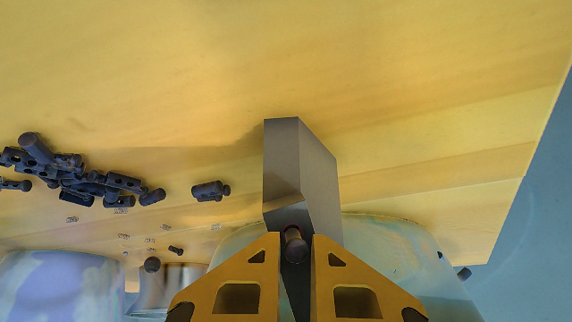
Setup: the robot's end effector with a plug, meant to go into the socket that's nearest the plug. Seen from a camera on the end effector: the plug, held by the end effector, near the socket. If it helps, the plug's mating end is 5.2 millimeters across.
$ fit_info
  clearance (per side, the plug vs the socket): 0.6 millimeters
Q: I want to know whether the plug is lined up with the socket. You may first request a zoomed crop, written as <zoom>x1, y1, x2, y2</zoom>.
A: <zoom>250, 180, 350, 280</zoom>
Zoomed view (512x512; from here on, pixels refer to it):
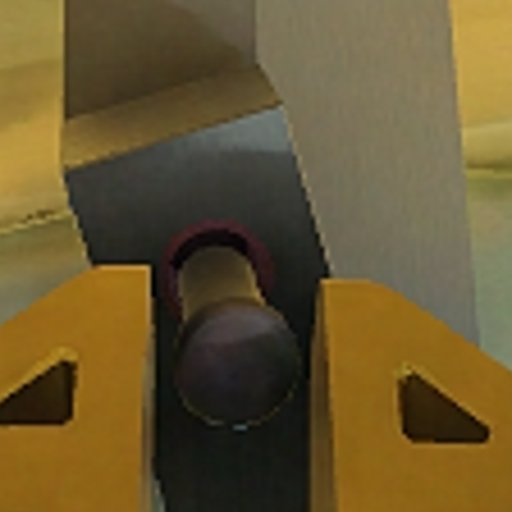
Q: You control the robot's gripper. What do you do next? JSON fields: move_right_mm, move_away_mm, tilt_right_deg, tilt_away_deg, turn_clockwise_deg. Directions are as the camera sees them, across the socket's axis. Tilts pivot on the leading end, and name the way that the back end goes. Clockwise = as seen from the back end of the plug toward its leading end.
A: {"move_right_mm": 0.1, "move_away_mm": 0.2, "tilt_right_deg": 0, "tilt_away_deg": -1, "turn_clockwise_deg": 0}
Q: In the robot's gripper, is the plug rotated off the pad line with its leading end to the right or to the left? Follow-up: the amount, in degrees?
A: Left, 4°
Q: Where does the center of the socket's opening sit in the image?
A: (215, 276)
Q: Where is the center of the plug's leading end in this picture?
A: (215, 281)
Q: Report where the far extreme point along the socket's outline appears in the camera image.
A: (227, 321)
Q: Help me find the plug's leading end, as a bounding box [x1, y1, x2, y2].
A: [177, 243, 253, 319]
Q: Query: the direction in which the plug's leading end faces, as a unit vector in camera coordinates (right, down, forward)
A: [-0.06, -0.09, 0.99]
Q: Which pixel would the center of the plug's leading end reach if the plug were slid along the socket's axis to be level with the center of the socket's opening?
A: (213, 273)
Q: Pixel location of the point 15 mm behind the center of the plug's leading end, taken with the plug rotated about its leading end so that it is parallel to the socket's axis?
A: (234, 352)
